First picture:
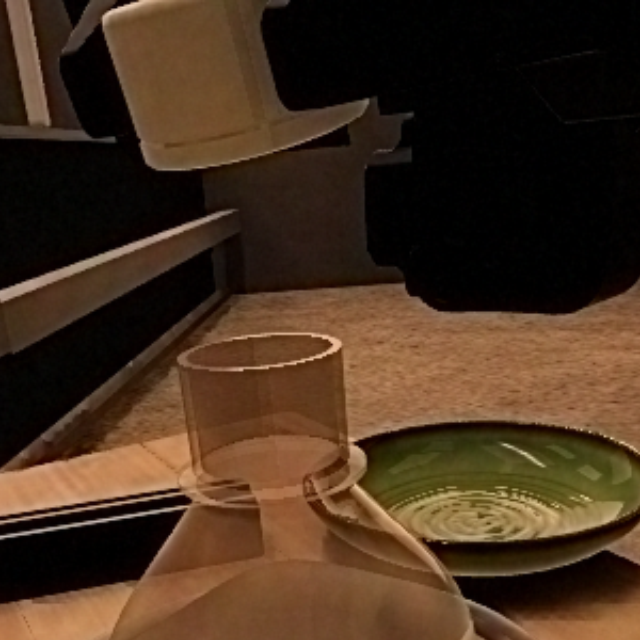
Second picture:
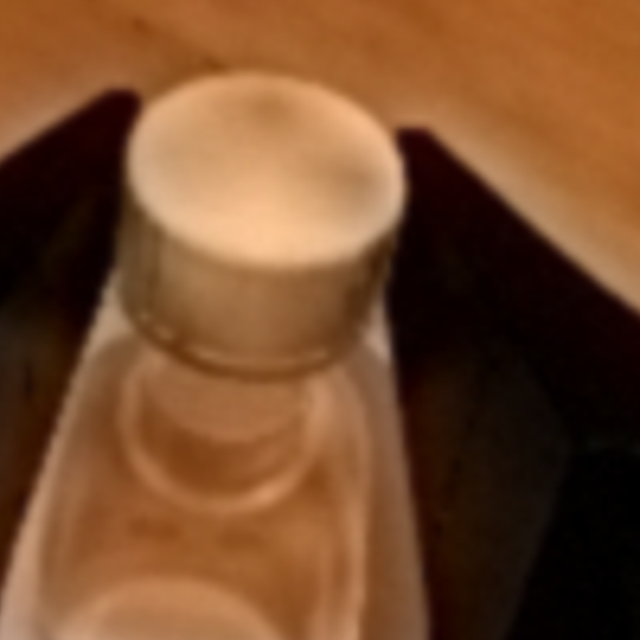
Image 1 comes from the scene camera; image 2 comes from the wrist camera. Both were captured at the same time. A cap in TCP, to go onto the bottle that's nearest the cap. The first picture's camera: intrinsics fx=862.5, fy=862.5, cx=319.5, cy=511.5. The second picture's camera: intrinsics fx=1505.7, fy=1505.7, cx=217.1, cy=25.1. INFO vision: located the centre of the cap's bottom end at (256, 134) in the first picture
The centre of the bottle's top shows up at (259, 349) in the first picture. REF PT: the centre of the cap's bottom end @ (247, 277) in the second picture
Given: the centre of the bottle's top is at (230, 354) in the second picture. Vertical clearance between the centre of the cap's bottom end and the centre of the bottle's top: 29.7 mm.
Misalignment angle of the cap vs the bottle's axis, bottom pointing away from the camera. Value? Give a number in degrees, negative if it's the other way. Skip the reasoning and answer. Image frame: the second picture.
-14

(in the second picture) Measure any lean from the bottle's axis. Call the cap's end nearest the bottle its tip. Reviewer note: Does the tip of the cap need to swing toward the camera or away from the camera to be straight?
The tip needs to swing 14° away from the camera.

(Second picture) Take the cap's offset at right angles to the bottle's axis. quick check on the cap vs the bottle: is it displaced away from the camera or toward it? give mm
toward the camera, 4.6 mm

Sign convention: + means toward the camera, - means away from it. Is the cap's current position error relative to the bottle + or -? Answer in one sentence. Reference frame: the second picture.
The error is +.
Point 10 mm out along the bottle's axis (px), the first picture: (252, 281)
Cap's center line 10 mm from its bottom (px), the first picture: (237, 56)
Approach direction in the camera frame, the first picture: [0.08, 0.92, 0.38]
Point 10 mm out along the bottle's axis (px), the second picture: (236, 320)
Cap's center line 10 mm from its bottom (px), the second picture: (256, 217)
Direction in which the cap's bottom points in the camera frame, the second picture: [-0.10, 0.79, 0.60]
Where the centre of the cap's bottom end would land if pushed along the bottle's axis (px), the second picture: (228, 386)
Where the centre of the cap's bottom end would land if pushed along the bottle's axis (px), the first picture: (277, 343)

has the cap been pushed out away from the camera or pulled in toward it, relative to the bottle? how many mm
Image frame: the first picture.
pushed out away from the camera, 3.6 mm
